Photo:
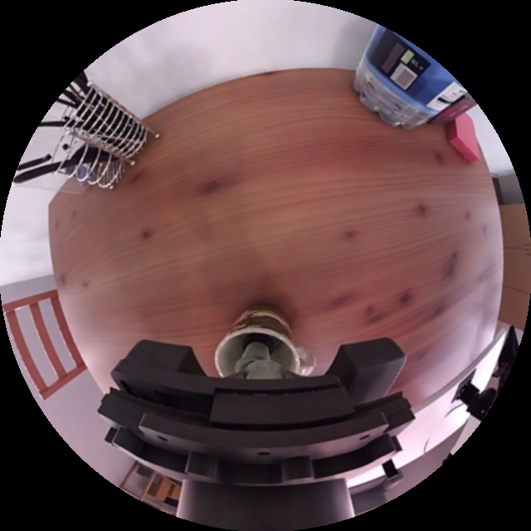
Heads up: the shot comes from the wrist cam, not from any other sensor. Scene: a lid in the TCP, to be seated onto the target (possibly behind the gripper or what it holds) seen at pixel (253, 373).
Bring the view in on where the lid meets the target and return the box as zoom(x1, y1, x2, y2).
zoom(210, 320, 310, 420)
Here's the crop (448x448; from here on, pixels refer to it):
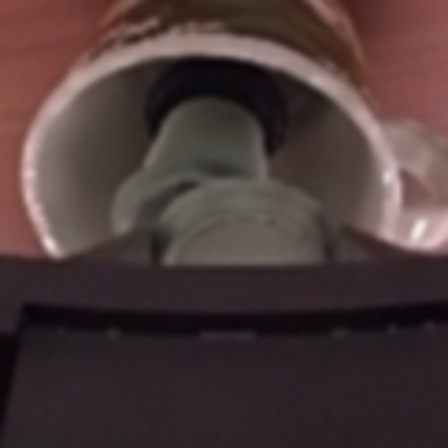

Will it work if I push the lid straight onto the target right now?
Not yet. Tilt the lid's rear end 2.7 deg left and 9.7 deg away from the camera, pivoting on its leading end. Move the lid 9.8 mm left and 3.7 mm away from the camera. Then slide it straight on.
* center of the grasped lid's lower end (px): [244, 257]
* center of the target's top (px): [195, 240]
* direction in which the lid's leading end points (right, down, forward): [-0.02, 0.05, 1.00]
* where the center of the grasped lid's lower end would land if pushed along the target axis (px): [246, 232]
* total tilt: 10.0 deg
